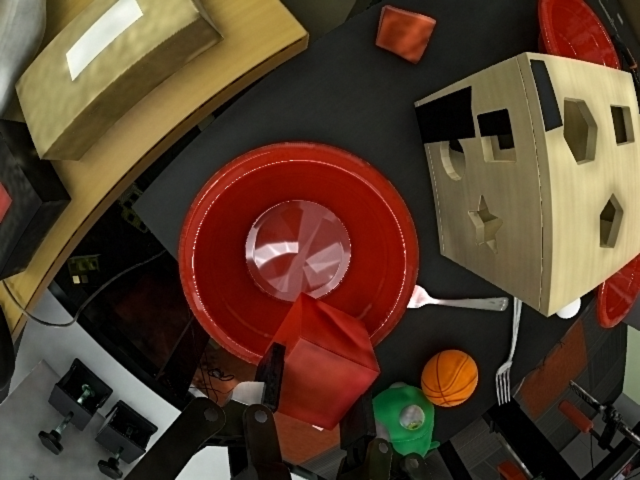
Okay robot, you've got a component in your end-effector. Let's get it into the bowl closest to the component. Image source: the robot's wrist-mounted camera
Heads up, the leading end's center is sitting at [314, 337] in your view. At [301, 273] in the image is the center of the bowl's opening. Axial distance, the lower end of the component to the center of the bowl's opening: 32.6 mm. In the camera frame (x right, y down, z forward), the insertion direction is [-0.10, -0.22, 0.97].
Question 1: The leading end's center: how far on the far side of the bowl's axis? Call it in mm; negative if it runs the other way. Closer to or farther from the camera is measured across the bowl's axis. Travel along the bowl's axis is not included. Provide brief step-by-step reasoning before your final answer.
Leading end at [314, 337], bowl at [301, 273]
Gap along the axis ≈ 32.6 mm
Pushed straight in, it lands at [310, 313]
Its miss has a component of 41.5 px further from the camera
Scale that way ≈ 1.3 px/mm
Offset = 41.5 / 1.3 = 31.9 mm
Answer: 31.9

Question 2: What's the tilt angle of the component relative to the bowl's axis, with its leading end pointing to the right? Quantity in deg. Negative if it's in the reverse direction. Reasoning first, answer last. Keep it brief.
Leading end at [314, 337]
30 mm back along its center line: [320, 365]
If it were straight, that would be at [319, 365]
The difference has a component of 0.8 px to the right
At about 1.88 px/mm, that's 0.8 / 1.88 = 0.4 mm
Its back end leans asin(0.4 / 30) = 1° that way, so its leading end points to the left
Answer: -1

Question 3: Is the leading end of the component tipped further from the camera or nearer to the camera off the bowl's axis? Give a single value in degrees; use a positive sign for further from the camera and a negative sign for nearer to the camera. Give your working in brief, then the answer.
Leading end at [314, 337]
30 mm back along its center line: [320, 365]
If it were straight, that would be at [319, 365]
The difference has a component of 0.1 px further from the camera
At about 1.45 px/mm, that's 0.1 / 1.45 = 0.1 mm
Its back end leans asin(0.1 / 30) = 0° that way
Answer: 0
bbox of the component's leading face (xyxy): [264, 290, 364, 375]
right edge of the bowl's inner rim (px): [404, 256]
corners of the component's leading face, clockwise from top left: [300, 290], [364, 321], [325, 375], [264, 350]
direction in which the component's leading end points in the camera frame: [-0.12, -0.22, 0.97]
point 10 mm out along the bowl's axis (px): [301, 278]
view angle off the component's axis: 32°
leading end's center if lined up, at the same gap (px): [303, 291]
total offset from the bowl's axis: 31.9 mm
